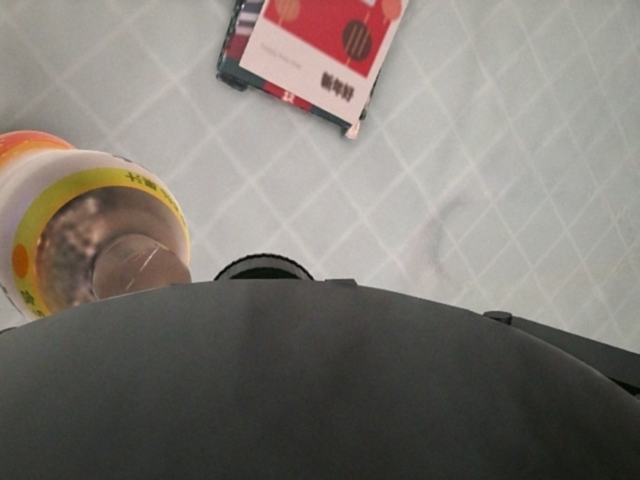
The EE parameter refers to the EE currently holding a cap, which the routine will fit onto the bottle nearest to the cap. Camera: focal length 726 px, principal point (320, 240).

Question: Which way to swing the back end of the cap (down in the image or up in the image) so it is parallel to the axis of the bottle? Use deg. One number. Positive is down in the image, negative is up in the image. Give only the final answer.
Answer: 5.7
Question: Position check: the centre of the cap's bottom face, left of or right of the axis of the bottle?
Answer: right
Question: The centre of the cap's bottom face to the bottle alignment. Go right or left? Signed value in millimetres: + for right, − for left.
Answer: -15.4
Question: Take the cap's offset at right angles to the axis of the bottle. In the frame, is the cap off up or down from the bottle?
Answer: up
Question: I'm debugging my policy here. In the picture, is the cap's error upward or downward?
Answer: Upward
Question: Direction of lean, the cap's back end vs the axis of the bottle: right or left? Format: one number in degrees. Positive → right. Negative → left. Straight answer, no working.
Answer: -26.8
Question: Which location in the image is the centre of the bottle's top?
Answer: (151, 289)
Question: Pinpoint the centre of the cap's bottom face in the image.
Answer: (264, 312)
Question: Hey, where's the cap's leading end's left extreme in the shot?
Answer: (203, 317)
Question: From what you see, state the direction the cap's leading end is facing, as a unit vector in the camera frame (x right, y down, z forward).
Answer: [-0.08, -0.14, 0.99]
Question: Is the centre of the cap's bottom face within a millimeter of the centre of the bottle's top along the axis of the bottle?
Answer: no
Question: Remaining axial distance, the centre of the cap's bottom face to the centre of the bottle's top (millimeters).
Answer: 41.4 mm
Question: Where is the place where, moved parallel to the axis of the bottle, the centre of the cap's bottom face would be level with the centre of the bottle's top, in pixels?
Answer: (200, 272)
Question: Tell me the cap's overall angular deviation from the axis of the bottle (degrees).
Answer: 27.5
